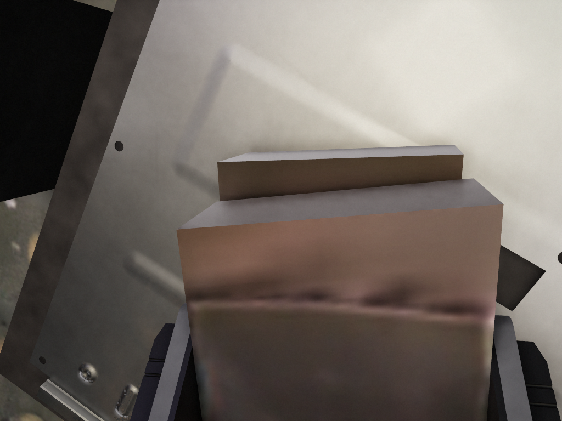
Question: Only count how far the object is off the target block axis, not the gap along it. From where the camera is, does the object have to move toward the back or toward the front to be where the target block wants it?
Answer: back
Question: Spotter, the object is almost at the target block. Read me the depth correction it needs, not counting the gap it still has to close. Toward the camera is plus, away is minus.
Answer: -7 mm
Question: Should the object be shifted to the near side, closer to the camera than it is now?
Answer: No
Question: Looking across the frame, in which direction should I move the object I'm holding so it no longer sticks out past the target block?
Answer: To the left.
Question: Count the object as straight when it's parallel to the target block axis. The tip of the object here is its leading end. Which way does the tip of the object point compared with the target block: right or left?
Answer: Left
